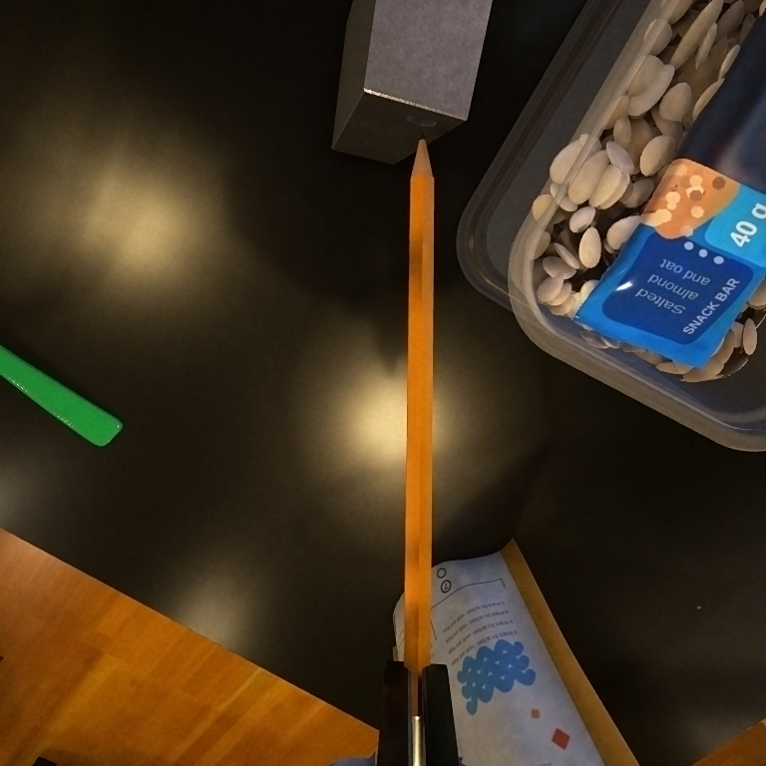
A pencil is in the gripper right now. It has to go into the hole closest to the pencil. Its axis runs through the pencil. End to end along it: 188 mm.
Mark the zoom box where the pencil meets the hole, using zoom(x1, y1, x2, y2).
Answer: zoom(370, 60, 510, 200)
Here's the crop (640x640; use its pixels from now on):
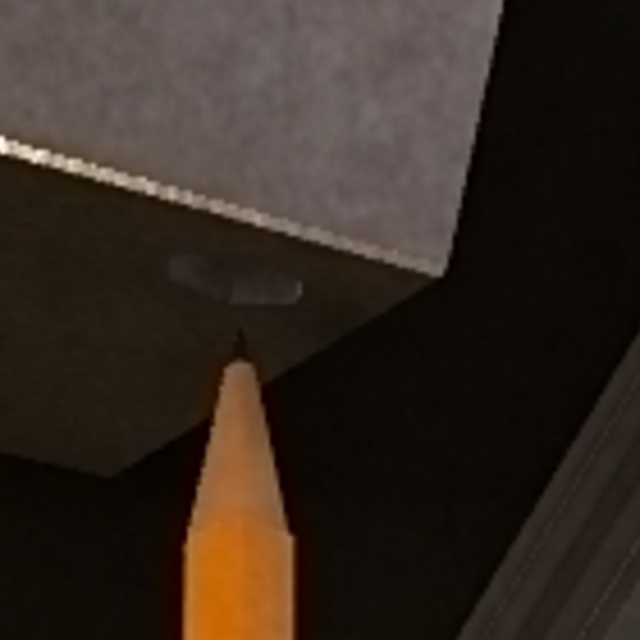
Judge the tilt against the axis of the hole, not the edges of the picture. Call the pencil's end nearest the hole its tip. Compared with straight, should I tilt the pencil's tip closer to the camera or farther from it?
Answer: Closer to the camera.
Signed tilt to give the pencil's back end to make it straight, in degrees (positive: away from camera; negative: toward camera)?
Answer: +24°
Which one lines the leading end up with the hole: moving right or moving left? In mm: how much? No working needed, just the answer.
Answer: Left, 1.0 mm
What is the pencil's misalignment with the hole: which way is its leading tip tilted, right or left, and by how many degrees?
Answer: Left, 9 degrees
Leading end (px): (240, 330)
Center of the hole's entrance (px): (233, 280)
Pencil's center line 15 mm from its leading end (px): (238, 539)
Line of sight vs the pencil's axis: 52°
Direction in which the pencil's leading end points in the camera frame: [0.02, -0.99, 0.10]
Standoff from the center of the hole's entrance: 2.8 mm
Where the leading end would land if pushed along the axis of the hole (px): (249, 283)
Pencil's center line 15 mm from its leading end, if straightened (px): (196, 571)
